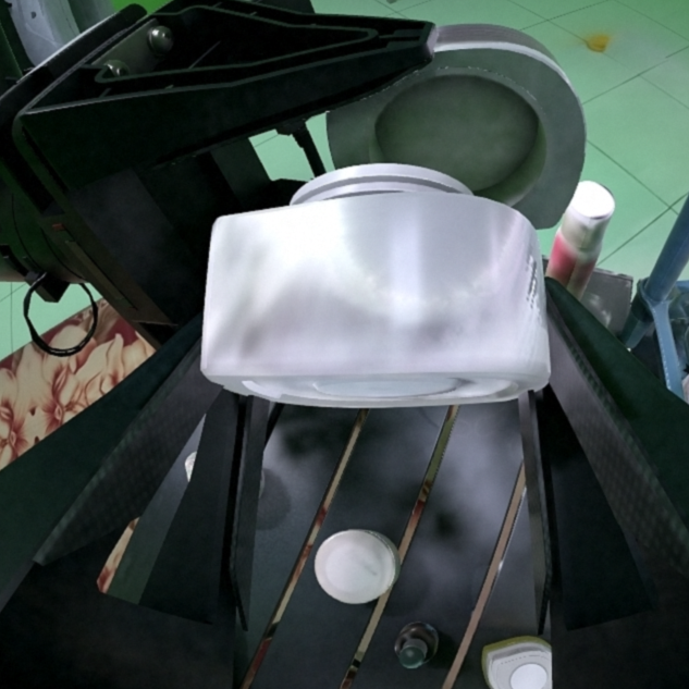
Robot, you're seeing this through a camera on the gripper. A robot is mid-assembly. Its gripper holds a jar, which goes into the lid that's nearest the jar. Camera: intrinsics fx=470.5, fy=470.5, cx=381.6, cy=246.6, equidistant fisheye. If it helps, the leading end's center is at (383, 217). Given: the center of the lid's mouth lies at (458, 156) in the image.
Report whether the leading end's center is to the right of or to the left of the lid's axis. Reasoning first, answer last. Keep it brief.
Leading end at (383, 217), lid at (458, 156)
Gap along the axis ≈ 17.4 mm
Pushed straight in, it lands at (391, 163)
Its miss has a component of 66.6 px to the left
Scale that way ≈ 4.69 px/mm
Offset = 66.6 / 4.69 = 14.2 mm
Answer: left

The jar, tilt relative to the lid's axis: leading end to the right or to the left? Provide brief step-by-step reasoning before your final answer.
Leading end at (383, 217)
30 mm back along its center line: (384, 378)
If it were straight, that would be at (364, 356)
The difference has a component of 17.4 px to the right
At about 6.4 px/mm, that's 17.4 / 6.4 = 2.7 mm
Its tail end leans asin(2.7 / 30) = 5° that way, so its leading end points to the left
Answer: left

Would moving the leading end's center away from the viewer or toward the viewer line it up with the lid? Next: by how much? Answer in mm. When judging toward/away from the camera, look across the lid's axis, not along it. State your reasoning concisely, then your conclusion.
Leading end at (383, 217), lid at (458, 156)
Gap along the axis ≈ 17.4 mm
Pushed straight in, it lands at (391, 163)
Its miss has a component of 10.7 px away from the viewer
Scale that way ≈ 3.81 px/mm
Offset = 10.7 / 3.81 = 2.8 mm
Answer: 2.8 mm toward

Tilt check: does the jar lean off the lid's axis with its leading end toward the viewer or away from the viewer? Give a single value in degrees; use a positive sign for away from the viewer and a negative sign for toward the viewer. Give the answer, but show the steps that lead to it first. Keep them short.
If it were straight, the jar would be seen about 43° from end-on
It's seen about 62° from end-on
Its tail end leans 62 - 43 = 19° away from the viewer, so its leading end points toward the viewer
Answer: -19
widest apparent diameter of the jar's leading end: 190 px
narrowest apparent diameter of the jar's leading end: 91 px
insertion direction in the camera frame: [0.10, -0.72, 0.69]
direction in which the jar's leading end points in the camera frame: [0.00, -0.91, 0.41]
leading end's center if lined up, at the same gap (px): (460, 210)
